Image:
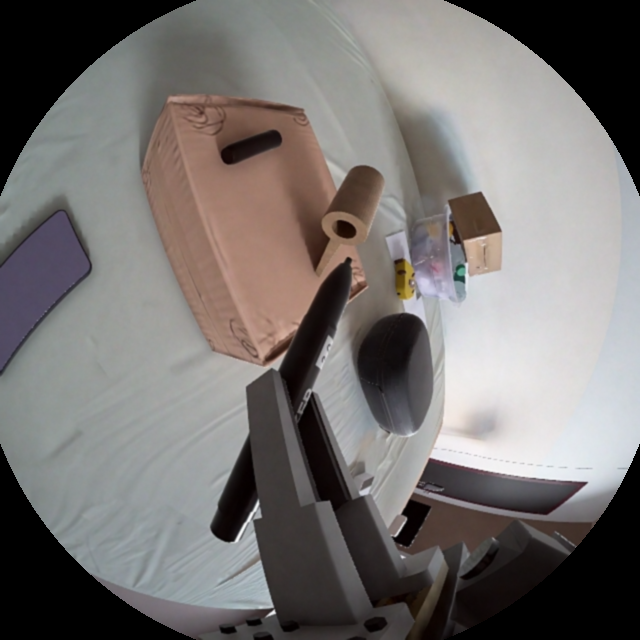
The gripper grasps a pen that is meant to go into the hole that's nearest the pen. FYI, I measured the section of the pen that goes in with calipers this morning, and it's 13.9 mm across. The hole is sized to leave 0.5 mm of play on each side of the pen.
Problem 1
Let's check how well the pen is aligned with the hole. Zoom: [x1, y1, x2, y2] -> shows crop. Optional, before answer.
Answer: [260, 190, 460, 390]
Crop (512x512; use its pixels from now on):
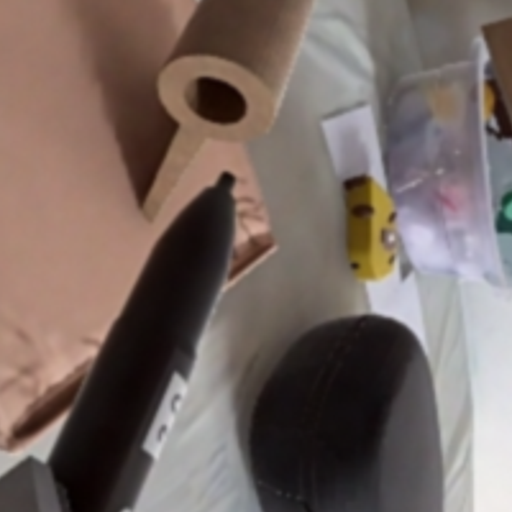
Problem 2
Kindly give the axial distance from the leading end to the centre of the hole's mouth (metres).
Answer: 0.0231
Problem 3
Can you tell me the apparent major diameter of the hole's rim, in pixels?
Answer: 67
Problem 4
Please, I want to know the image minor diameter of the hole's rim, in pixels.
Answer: 44
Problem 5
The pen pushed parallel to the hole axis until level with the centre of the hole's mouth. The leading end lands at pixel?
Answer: [261, 91]
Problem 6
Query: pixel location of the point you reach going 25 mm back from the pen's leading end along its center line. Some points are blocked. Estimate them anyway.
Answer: [183, 277]
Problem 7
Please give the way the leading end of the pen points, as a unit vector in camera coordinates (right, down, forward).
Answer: [0.38, -0.85, 0.37]
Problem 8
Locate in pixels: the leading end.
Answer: [230, 172]
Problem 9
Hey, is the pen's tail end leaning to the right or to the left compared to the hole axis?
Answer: left
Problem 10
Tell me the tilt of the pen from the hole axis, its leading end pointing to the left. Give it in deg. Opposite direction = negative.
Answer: -2
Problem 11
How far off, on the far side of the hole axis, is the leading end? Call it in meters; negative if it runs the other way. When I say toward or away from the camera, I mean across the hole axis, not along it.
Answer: -0.0087
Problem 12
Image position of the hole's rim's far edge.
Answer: [207, 121]
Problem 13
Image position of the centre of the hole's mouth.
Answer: [214, 101]
